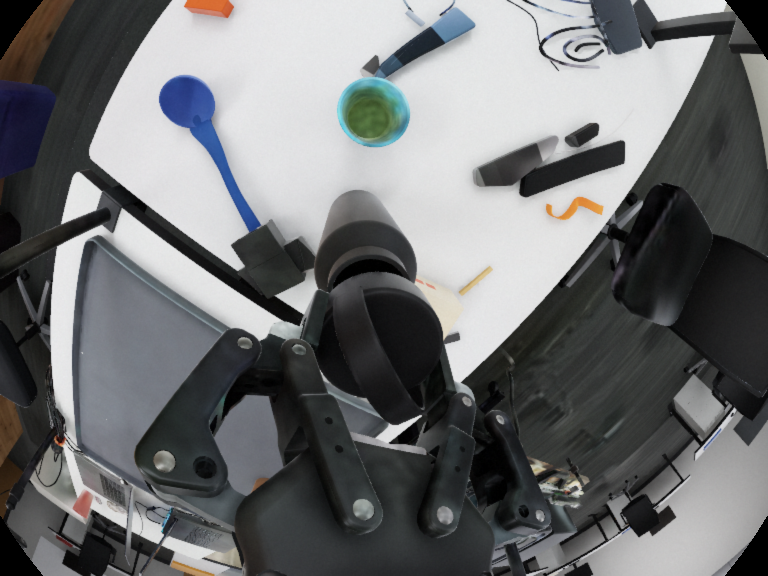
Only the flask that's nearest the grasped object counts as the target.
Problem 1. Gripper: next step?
Swing the grasped object's back end 3.5° away from the camera, pivoting on its leading end. Move the grasped object 2.6 mm toward the camera. Then push it straight on.
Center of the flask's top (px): (370, 295)
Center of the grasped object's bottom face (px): (375, 326)
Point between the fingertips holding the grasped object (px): (375, 324)
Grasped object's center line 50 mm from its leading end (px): (387, 389)
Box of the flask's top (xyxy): [327, 255, 412, 331]
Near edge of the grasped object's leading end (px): (366, 272)
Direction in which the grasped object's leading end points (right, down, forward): [-0.12, -0.37, 0.92]
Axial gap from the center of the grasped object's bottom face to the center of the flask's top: 31.0 mm
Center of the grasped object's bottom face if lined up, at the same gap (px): (374, 322)
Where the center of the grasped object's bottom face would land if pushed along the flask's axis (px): (370, 299)
